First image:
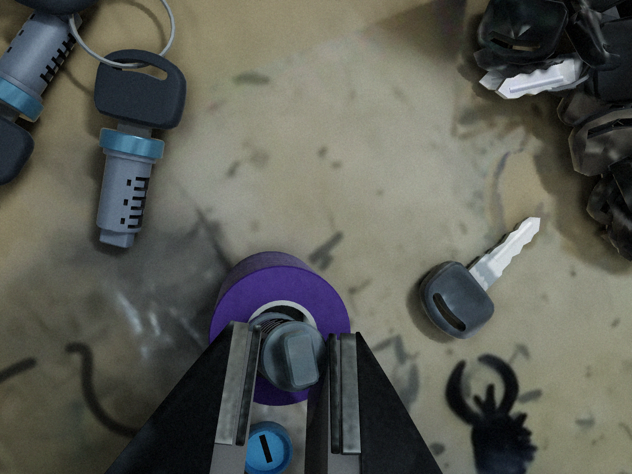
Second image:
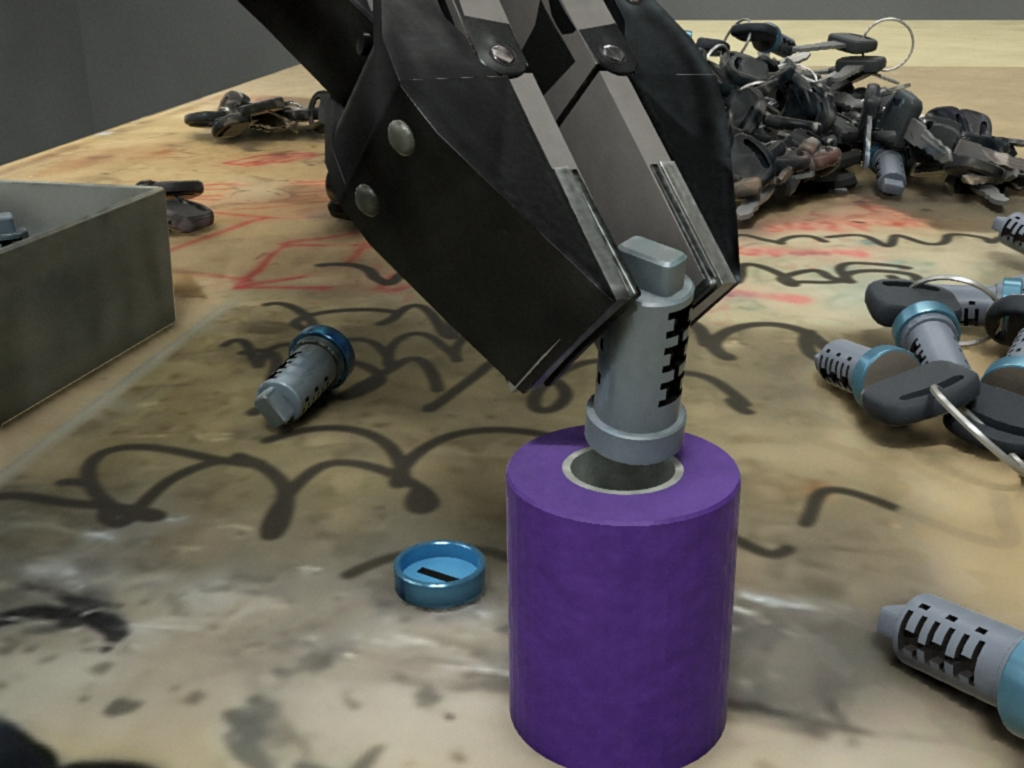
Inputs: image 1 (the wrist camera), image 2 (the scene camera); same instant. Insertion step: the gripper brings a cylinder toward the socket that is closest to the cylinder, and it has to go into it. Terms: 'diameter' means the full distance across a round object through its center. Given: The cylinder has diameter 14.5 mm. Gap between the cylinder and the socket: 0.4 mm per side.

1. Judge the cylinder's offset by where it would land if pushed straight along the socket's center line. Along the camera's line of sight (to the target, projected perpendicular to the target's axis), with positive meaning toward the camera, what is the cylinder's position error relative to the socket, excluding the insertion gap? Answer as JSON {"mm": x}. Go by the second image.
{"mm": -2}
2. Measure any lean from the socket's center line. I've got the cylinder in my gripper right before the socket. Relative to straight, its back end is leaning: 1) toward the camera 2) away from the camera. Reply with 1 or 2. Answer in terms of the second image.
1
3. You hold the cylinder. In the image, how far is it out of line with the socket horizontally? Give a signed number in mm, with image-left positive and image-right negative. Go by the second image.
-1 mm
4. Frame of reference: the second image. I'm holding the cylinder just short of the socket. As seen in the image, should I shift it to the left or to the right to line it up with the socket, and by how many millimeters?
To the left, 1 mm
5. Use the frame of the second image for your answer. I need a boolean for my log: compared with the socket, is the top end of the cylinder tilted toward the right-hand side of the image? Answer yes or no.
yes
